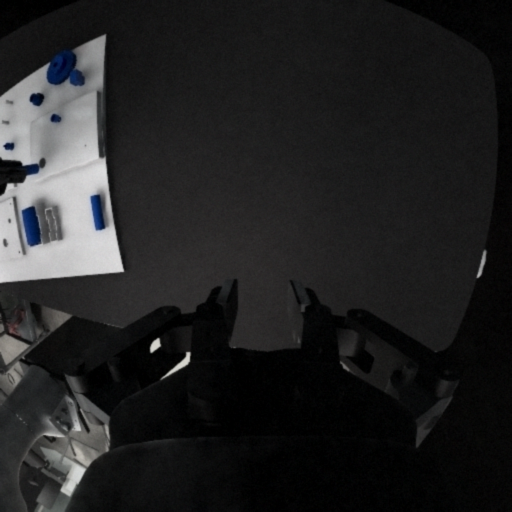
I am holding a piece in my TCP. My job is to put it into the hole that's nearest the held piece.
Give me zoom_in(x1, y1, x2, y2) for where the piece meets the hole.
zoom_in(0, 130, 100, 230)
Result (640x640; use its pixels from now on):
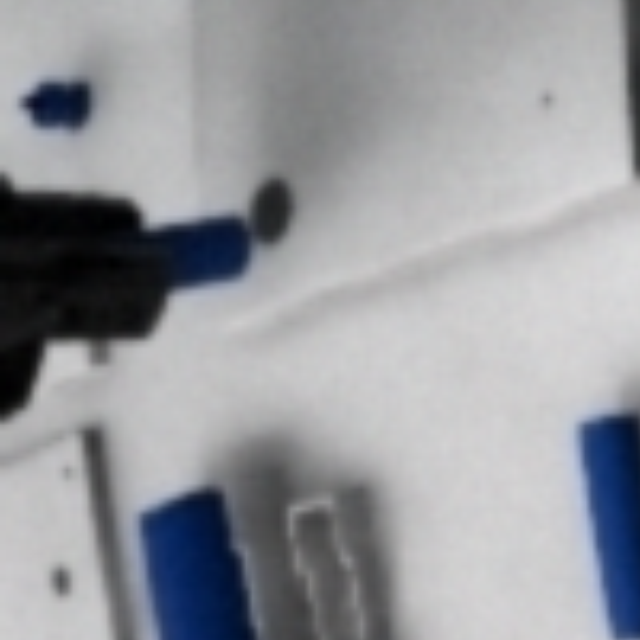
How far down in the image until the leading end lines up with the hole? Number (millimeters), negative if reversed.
-8.6
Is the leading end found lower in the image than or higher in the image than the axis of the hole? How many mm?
lower, 8.6 mm
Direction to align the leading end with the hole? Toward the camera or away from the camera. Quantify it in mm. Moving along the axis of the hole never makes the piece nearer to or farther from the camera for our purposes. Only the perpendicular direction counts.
Hard to tell from this view: probably between 11.0 mm toward and 0.0 mm. A closer look or another angle would help.
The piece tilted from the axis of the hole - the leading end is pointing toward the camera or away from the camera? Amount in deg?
Can't tell exactly from this view: probably between 17° toward and 17° away. I'd look again from closer, or from another side.
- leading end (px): (237, 246)
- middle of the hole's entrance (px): (270, 211)
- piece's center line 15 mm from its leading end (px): (188, 255)
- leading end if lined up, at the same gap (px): (245, 210)
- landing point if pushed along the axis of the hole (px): (263, 246)
